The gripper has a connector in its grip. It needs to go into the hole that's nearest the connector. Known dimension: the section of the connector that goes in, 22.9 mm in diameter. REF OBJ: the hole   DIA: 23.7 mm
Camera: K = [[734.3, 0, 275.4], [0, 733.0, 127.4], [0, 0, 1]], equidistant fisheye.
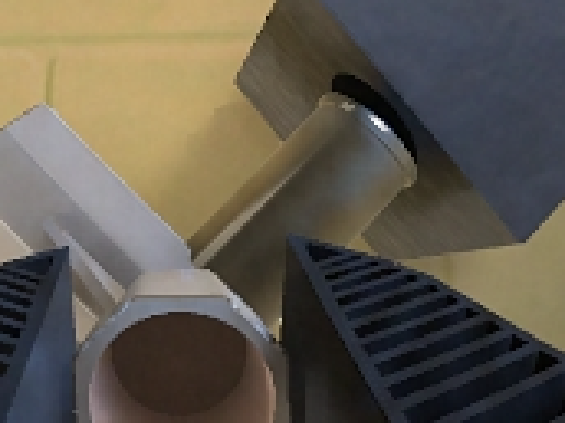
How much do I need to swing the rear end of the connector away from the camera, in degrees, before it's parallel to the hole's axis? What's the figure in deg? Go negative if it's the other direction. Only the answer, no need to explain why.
-7

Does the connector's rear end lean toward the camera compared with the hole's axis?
no

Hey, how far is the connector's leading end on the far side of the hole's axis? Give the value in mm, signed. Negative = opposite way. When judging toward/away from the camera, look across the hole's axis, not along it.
-8.4

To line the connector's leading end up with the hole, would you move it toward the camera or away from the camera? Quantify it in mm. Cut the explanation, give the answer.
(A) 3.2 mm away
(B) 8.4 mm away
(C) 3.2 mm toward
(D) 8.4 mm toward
B

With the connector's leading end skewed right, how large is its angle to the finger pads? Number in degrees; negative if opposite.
46

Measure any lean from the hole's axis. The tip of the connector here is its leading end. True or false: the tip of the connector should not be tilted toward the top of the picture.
True

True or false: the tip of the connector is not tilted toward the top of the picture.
False

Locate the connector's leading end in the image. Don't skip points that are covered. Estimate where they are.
(380, 125)

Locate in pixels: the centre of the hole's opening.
(372, 123)

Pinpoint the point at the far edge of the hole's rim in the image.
(356, 137)

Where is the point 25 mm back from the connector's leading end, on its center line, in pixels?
(286, 224)

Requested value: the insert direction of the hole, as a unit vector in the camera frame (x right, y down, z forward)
[0.75, -0.60, 0.29]

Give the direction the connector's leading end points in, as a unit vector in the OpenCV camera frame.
[0.69, -0.70, 0.18]

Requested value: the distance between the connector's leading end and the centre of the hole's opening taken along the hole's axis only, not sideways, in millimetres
2.7 mm

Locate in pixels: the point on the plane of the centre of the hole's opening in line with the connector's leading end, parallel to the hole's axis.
(390, 117)
